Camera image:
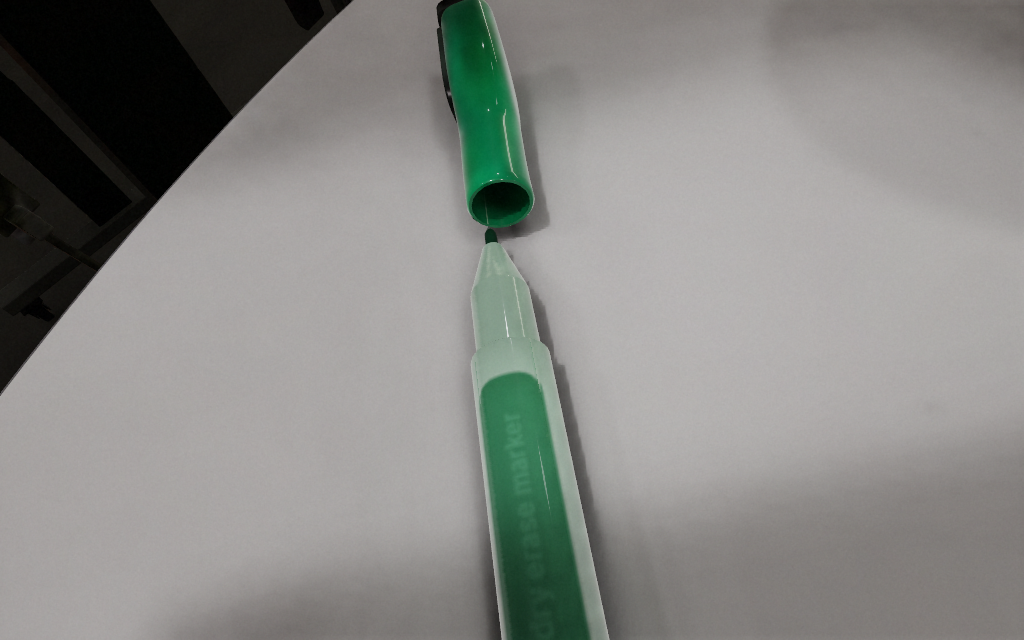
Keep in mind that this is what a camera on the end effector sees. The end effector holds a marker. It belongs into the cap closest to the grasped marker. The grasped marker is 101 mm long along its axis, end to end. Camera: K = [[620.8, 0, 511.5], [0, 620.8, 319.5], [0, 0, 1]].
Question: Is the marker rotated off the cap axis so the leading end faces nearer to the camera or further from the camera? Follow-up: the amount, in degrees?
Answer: 1.3° further
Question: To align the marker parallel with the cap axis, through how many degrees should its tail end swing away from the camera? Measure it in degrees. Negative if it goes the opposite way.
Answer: 1.3
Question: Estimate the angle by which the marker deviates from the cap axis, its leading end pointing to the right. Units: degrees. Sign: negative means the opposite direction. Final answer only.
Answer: -0.2
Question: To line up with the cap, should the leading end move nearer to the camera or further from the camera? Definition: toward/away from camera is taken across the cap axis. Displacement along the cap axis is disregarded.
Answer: Nearer
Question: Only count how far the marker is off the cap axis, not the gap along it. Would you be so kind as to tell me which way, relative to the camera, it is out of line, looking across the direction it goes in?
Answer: Away from the camera
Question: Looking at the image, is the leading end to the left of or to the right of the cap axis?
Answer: Left
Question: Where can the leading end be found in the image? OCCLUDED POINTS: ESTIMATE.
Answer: (488, 225)
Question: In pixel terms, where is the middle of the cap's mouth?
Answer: (500, 204)
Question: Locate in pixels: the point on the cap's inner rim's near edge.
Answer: (497, 182)
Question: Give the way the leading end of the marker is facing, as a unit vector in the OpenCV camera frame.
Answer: [-0.13, -0.79, 0.60]
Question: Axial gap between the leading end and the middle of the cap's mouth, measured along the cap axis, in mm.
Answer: 2.5 mm
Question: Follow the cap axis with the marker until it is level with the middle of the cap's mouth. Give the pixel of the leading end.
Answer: (487, 214)
